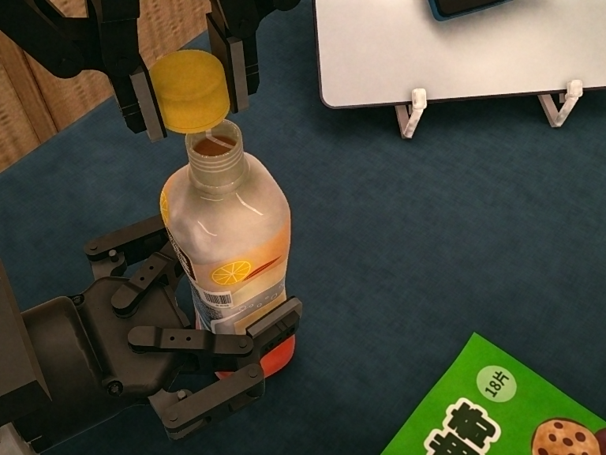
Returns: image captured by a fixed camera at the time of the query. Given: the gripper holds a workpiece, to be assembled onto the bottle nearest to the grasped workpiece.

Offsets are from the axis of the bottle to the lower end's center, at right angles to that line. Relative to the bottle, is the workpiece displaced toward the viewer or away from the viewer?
Toward the viewer
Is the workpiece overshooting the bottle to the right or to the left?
left
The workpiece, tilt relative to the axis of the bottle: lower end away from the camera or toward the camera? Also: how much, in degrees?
toward, 1.2°
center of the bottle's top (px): (213, 137)
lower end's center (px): (193, 107)
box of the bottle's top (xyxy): [185, 117, 241, 158]
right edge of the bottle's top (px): (241, 133)
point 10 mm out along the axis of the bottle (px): (211, 121)
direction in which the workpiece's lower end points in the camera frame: [0.03, 0.60, 0.80]
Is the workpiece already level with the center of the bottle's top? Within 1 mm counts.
no
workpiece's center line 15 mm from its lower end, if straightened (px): (188, 79)
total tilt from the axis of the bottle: 2.1°
